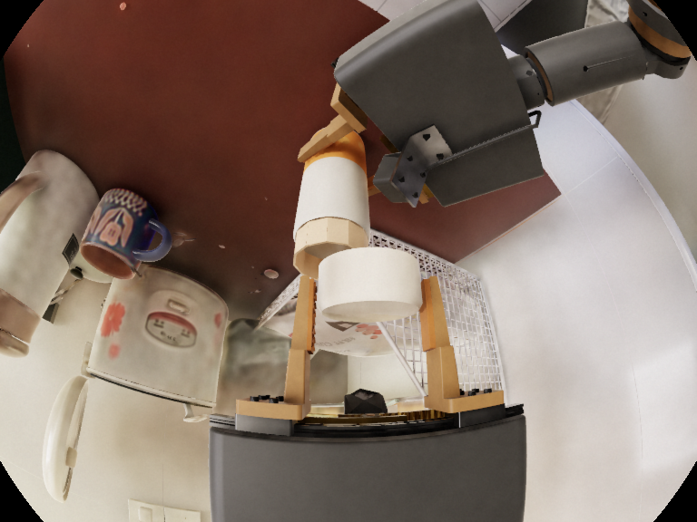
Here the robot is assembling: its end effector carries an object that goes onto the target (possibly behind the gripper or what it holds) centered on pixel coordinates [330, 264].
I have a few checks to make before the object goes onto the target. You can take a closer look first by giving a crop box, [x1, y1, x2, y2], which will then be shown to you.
[270, 100, 550, 380]
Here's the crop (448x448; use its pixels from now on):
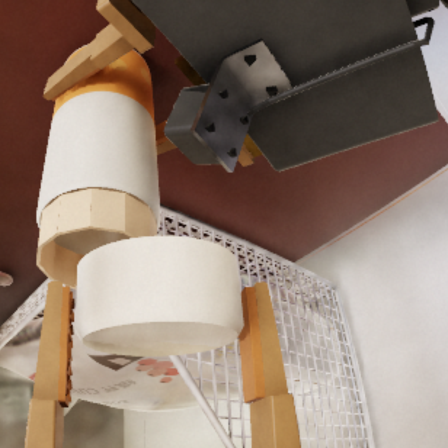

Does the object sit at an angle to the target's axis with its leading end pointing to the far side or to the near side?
Near side

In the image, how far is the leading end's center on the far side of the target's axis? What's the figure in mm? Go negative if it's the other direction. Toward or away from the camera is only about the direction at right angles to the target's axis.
-23.9

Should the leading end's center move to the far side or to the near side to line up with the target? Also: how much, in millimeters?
Far side, 23.9 mm

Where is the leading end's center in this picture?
[157, 271]

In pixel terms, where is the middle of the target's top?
[96, 263]

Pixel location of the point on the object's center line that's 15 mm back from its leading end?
[159, 315]

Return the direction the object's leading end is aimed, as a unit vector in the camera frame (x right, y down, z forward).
[-0.01, -0.92, 0.40]

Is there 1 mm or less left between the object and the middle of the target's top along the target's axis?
No

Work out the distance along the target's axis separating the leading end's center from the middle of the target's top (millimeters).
17.7 mm

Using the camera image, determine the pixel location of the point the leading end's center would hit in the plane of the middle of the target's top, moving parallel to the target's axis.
[155, 226]

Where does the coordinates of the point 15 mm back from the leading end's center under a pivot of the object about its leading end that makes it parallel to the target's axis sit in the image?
[159, 313]

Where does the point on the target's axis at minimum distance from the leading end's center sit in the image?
[94, 303]
